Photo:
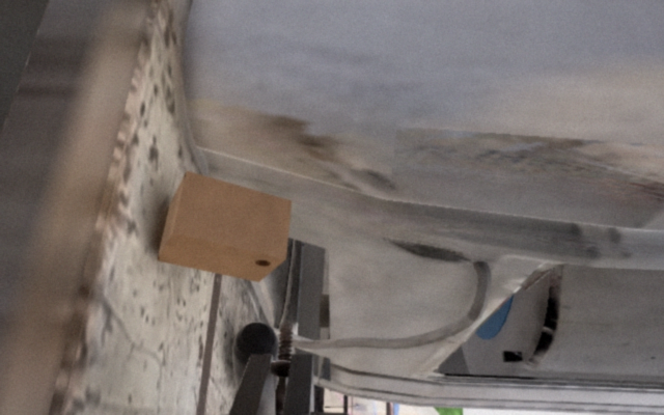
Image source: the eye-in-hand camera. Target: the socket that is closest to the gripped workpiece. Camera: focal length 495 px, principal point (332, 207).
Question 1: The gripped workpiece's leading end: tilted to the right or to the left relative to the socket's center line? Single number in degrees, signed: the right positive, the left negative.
-0.2

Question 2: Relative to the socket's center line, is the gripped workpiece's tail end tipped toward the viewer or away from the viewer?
toward
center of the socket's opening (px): (262, 263)
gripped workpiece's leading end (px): (287, 322)
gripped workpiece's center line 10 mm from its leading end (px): (284, 352)
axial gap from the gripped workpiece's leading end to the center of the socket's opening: 19 mm
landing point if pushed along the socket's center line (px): (291, 267)
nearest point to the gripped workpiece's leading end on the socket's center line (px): (256, 318)
